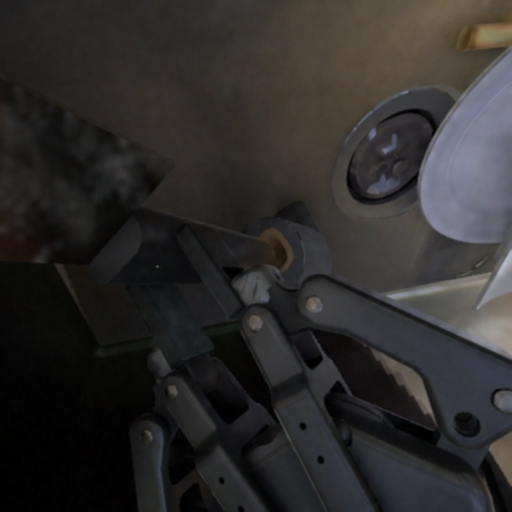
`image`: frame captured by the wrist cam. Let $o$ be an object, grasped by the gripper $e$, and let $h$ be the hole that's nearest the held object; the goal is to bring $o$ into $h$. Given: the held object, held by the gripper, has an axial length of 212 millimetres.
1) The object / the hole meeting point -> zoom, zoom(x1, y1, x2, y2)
zoom(180, 200, 300, 320)
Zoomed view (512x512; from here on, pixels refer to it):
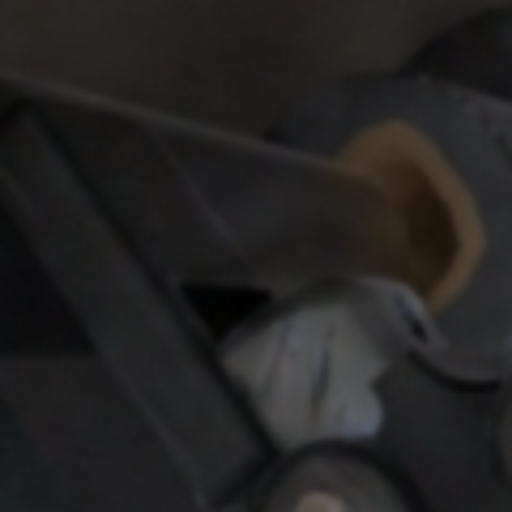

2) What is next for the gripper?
Tilt the object's rear end 9° farther from the camera, pivoting on its leading end. Move the object 1.8 mm up in the image and 4.3 mm closer to the camera. Then push it straight in.

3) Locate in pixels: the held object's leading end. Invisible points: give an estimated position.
[325, 259]

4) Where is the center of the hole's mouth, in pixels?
[365, 251]

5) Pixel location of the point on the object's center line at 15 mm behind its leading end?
[281, 254]

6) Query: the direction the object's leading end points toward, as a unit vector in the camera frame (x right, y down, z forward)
[0.41, 0.06, 0.91]

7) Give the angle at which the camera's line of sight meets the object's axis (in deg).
24

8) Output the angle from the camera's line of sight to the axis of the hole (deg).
32

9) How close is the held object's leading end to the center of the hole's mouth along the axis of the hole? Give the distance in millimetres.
3.8 mm

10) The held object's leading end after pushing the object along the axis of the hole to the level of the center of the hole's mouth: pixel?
[339, 260]

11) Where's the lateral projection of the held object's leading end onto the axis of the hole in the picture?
[351, 249]
